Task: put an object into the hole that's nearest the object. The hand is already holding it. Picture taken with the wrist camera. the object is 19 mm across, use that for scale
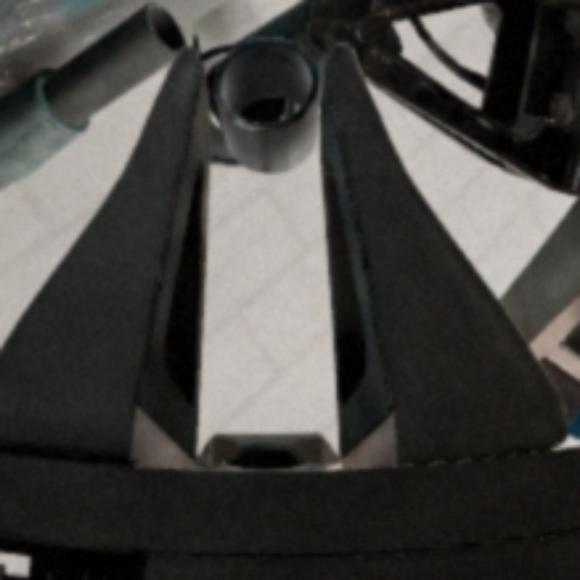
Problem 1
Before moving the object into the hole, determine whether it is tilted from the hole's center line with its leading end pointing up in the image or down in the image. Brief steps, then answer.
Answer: Leading end at [271, 132]
20 mm back along its center line: [266, 91]
If it were straight, that would be at [271, 143]
The difference has a component of 50.9 px up in the image
At about 5.44 px/mm, that's 50.9 / 5.44 = 9.4 mm
Its back end leans asin(9.4 / 20) = 28° that way, so its leading end points down in the image
So: Down
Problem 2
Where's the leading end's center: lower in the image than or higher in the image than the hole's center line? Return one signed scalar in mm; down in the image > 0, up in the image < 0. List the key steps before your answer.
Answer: Leading end at [271, 132], hole at [233, 106]
Gap along the axis ≈ 12.7 mm
Pushed straight in, it lands at [272, 127]
Its miss has a component of 20.8 px down in the image
Scale that way ≈ 4.44 px/mm
Offset = 20.8 / 4.44 = 4.7 mm
So: 4.7
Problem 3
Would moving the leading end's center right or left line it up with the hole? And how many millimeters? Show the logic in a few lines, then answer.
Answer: Leading end at [271, 132], hole at [233, 106]
Gap along the axis ≈ 12.7 mm
Pushed straight in, it lands at [272, 127]
Its miss has a component of 38.7 px right
Scale that way ≈ 4.48 px/mm
Offset = 38.7 / 4.48 = 8.6 mm
So: 8.6 mm left
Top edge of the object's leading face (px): [272, 91]
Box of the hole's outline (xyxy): [179, 52, 287, 160]
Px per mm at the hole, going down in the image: 4.4
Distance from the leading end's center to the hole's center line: 9.8 mm
